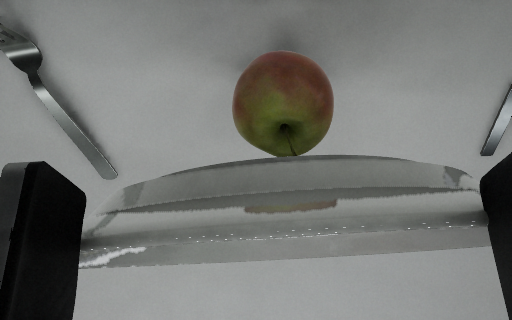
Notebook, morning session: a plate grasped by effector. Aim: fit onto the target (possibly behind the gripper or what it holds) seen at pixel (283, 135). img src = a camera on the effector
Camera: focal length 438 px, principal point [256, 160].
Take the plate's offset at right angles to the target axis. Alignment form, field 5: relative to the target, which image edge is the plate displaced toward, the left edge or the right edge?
Left edge
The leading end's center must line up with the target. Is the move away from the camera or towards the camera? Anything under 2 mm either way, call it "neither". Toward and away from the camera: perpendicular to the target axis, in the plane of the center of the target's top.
away
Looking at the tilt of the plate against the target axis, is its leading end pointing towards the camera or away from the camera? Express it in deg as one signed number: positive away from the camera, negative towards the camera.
-29.6
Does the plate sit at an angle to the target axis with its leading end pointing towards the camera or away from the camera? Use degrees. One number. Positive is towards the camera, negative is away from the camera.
+29.6
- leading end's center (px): [283, 190]
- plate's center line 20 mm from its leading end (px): [286, 231]
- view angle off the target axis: 43.8 degrees
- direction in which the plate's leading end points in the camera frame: [-0.05, -0.97, 0.24]
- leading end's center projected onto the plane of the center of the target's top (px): [277, 108]
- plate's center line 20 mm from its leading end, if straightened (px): [286, 224]
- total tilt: 29.6 degrees
